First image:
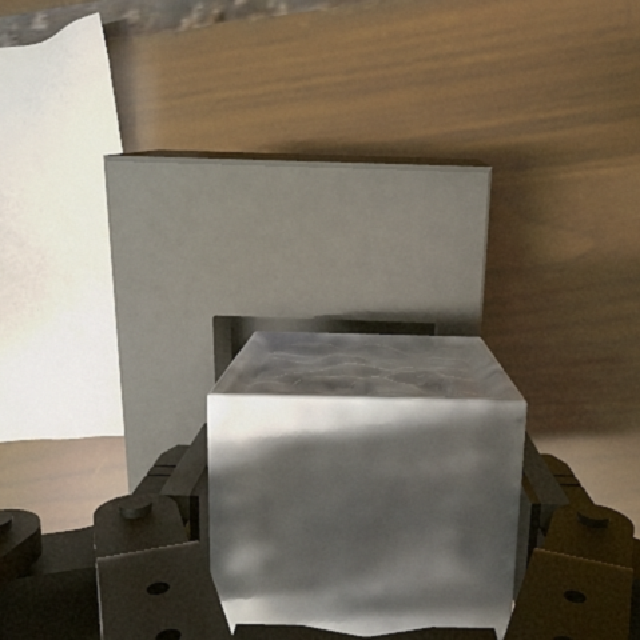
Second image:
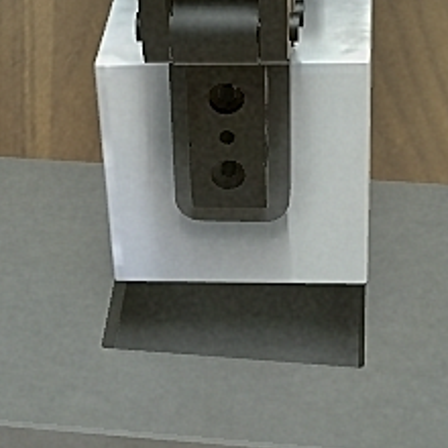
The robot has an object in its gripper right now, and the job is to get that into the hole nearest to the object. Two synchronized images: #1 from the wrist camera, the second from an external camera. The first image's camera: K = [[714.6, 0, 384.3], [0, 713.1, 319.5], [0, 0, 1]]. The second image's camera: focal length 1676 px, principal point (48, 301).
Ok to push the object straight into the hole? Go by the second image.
Not yet. Tilt the object's tail end 4° to the right and 3° toward the viewer, pivoting on its leading end. Shift the object 0.9 mm to the left and 11.0 mm toward the viewer. Then push it straight in.
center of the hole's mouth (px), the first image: (324, 419)
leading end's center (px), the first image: (365, 436)
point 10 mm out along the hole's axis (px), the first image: (319, 435)
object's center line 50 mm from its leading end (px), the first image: (364, 537)
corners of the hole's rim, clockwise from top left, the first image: (212, 315), (438, 323), (428, 516), (219, 507)
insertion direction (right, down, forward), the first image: [0.04, -0.27, 0.96]
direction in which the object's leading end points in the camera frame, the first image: [-0.02, -0.19, 0.98]
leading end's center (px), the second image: (247, 211)
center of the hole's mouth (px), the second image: (240, 272)
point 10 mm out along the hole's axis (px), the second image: (242, 235)
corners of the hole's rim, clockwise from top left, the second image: (132, 189), (367, 204), (364, 368), (100, 347)
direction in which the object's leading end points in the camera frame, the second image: [0.10, 0.81, 0.58]
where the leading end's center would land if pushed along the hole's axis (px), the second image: (246, 241)
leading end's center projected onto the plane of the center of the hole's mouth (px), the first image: (367, 422)
